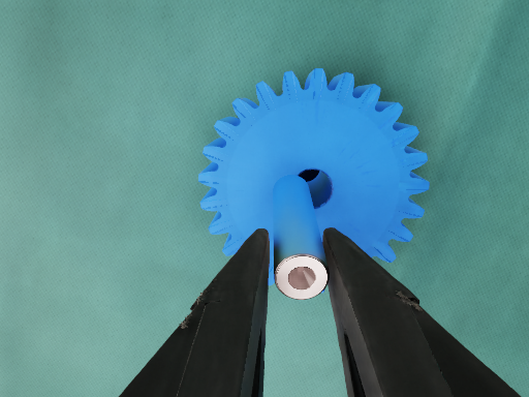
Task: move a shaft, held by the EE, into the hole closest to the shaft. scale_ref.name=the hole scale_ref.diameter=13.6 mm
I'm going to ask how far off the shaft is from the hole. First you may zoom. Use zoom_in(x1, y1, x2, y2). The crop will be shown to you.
zoom_in(230, 110, 380, 260)
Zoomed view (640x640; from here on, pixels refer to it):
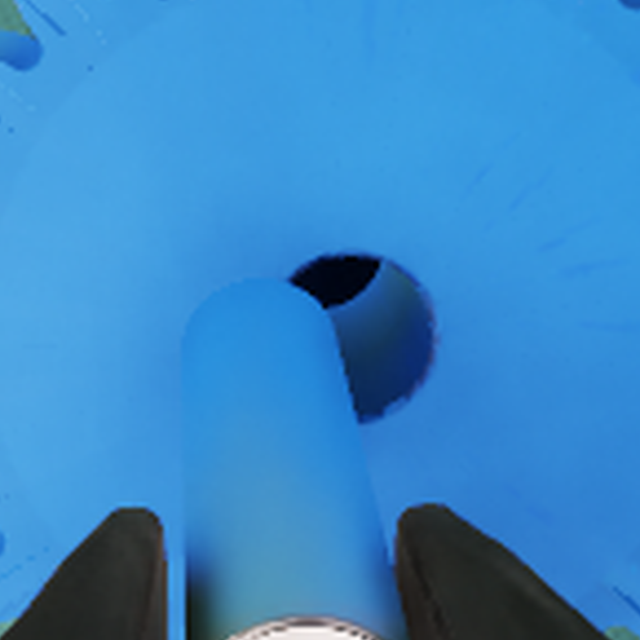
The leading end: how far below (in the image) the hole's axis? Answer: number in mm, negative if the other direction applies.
-1.2
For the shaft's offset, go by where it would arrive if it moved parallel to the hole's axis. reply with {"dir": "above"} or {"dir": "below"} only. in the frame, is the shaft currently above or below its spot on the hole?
{"dir": "above"}
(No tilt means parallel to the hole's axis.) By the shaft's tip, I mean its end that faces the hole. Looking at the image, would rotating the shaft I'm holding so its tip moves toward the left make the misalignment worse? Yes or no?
Yes
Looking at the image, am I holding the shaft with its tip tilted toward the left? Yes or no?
Yes
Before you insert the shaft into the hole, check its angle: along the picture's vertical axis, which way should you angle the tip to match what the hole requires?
Down
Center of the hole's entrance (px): [350, 338]
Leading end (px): [258, 349]
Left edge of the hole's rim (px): [266, 337]
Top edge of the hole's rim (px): [352, 256]
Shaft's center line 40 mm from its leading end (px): [292, 617]
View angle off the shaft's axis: 22 degrees
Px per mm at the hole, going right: 12.2
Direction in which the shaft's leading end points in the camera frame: [0.01, -0.39, 0.92]
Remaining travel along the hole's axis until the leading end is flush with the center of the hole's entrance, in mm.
Hard to tell when looking along the axis: about 1 to 16 mm. A side view would help.
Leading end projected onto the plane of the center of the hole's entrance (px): [256, 323]
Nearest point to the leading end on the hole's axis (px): [358, 365]
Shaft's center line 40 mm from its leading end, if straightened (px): [273, 515]
